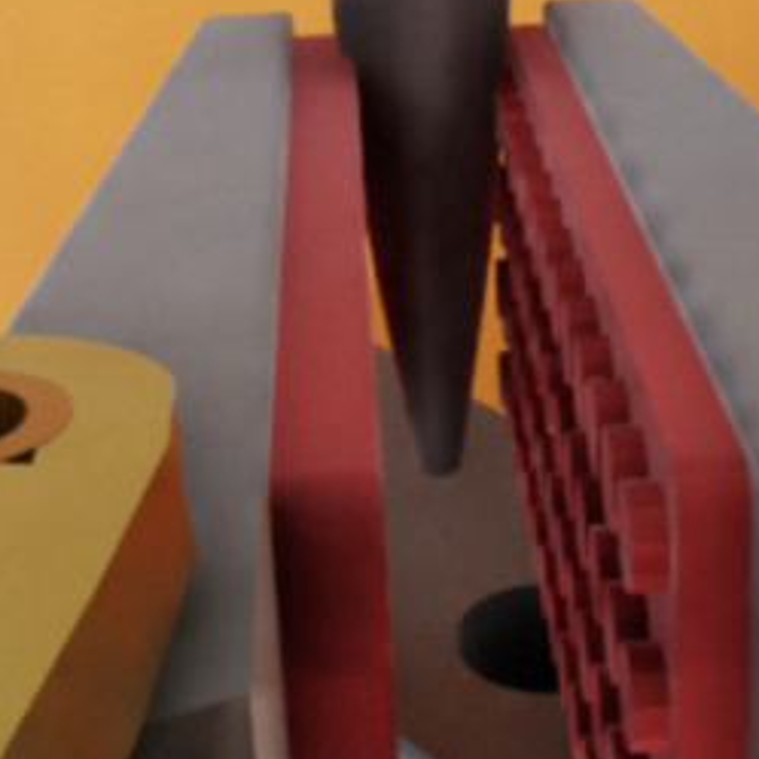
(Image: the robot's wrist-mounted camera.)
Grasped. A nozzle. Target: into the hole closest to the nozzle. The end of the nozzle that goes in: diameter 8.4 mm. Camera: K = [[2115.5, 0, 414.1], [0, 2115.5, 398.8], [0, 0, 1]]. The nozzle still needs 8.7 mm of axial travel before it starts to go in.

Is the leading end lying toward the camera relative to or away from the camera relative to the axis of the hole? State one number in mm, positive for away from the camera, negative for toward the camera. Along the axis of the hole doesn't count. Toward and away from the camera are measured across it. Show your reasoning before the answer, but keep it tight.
Leading end at (440, 469), hole at (545, 637)
Gap along the axis ≈ 8.7 mm
Pushed straight in, it lands at (443, 599)
Its miss has a component of 37.9 px away from the camera
Scale that way ≈ 10.68 px/mm
Offset = 37.9 / 10.68 = 3.5 mm
=> 3.5

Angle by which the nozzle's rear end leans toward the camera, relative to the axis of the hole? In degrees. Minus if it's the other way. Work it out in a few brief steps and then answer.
If it were straight, the nozzle would be seen about 58° from end-on
It's seen about 57° from end-on
Its rear end leans 58 - 57 = 1° toward the camera, so its leading end points away from the camera
=> 1

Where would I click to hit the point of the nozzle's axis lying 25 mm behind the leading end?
(422, 35)

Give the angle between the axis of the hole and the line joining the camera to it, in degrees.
53°

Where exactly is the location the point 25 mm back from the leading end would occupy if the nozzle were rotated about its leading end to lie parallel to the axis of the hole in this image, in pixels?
(429, 34)

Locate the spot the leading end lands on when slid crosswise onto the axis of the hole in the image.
(546, 504)
